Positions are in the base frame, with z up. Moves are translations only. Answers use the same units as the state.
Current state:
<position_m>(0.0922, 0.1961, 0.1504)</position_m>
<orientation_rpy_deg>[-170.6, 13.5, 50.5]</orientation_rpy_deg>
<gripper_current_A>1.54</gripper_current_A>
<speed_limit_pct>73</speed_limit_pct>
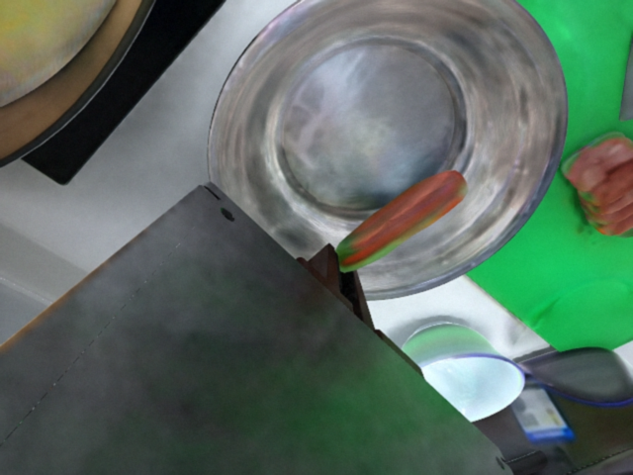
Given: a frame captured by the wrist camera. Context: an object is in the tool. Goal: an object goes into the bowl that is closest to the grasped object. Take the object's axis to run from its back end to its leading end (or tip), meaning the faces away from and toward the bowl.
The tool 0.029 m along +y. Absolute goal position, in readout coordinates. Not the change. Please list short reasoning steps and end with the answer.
Now at (0.0922, 0.1961, 0.1504)
Move by (0.0000, 0.0290, 0.0000)
x: 0.0922 + 0.0000 = 0.0922
y: 0.1961 + 0.0290 = 0.2251
z: 0.1504 + 0.0000 = 0.1504
Final answer: (0.0922, 0.2251, 0.1504)
